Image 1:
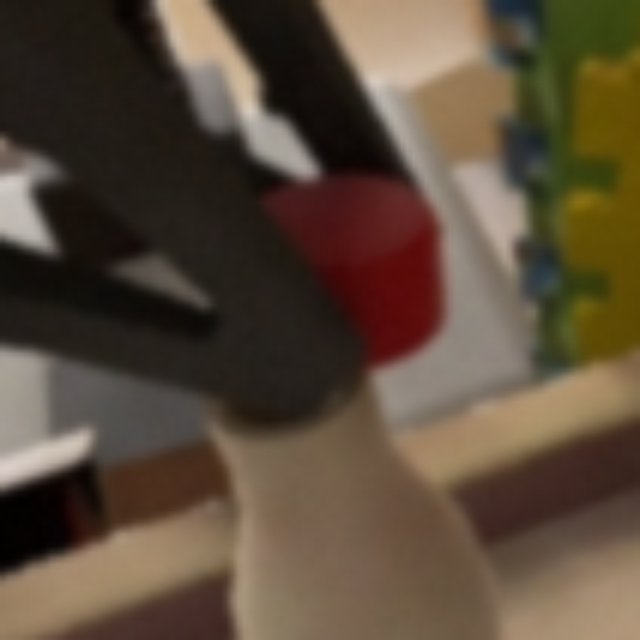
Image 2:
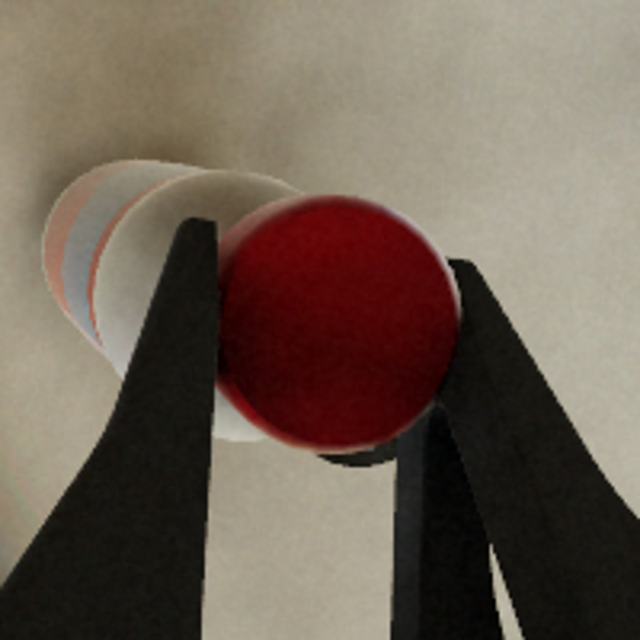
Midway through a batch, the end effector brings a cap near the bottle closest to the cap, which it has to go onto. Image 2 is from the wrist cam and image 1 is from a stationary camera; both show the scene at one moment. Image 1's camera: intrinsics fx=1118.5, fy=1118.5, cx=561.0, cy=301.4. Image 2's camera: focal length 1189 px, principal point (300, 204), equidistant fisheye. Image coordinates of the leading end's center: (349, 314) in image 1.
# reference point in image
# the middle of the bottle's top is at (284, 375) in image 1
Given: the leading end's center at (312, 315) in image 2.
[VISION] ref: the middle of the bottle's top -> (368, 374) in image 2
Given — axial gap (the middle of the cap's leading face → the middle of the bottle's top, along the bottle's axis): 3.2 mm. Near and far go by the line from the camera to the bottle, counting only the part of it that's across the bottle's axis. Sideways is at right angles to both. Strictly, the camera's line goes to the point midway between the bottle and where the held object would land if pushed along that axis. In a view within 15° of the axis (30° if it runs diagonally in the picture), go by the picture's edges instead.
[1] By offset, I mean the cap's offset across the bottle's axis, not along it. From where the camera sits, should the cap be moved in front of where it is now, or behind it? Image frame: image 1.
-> in front
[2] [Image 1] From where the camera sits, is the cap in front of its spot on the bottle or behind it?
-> behind
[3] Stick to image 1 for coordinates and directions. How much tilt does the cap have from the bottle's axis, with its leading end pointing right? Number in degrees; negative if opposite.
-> -8
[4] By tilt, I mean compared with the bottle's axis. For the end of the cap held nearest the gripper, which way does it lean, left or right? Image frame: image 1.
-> right
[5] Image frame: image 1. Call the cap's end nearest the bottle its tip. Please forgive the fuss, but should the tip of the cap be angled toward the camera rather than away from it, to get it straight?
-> No
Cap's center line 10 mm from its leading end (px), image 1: (341, 247)
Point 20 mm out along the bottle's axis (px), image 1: (240, 255)
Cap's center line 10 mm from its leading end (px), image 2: (331, 323)
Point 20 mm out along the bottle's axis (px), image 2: (447, 415)
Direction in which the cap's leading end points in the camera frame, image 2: [-0.17, 0.01, 0.99]
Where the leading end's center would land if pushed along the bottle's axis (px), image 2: (302, 310)
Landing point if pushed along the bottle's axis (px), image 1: (354, 331)
